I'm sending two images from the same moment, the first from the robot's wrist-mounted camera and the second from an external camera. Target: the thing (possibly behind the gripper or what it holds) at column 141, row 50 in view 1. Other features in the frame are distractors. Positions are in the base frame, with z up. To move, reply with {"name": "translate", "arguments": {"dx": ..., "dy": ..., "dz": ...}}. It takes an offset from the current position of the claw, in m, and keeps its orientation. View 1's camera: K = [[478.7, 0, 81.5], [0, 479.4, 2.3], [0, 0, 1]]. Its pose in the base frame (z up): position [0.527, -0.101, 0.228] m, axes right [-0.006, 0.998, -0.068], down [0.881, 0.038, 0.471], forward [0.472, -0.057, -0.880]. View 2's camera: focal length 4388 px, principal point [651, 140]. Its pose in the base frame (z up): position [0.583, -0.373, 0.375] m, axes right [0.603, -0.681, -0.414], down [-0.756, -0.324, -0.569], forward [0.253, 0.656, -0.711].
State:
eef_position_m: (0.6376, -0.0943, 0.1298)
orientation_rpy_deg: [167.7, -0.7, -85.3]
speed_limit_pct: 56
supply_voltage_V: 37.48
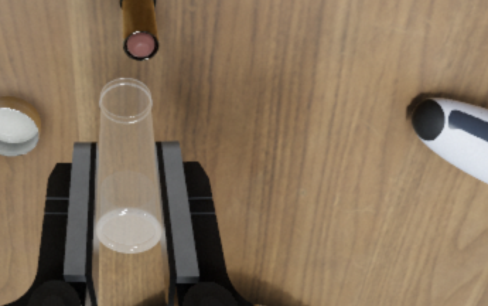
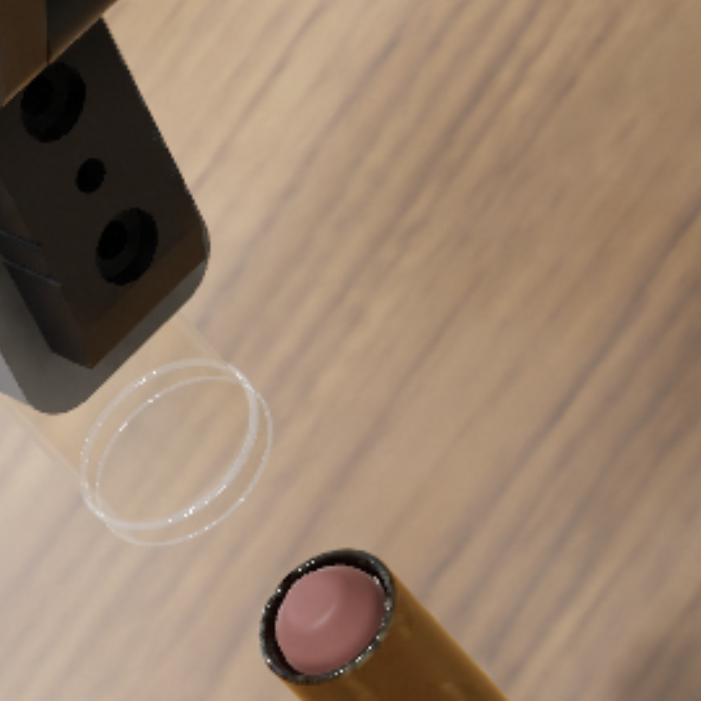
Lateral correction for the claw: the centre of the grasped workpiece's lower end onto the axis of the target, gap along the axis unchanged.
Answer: {"name": "translate", "arguments": {"dx": 0.0010, "dy": 0.0069, "dz": 0.0000}}
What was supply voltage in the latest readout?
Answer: 37.48 V
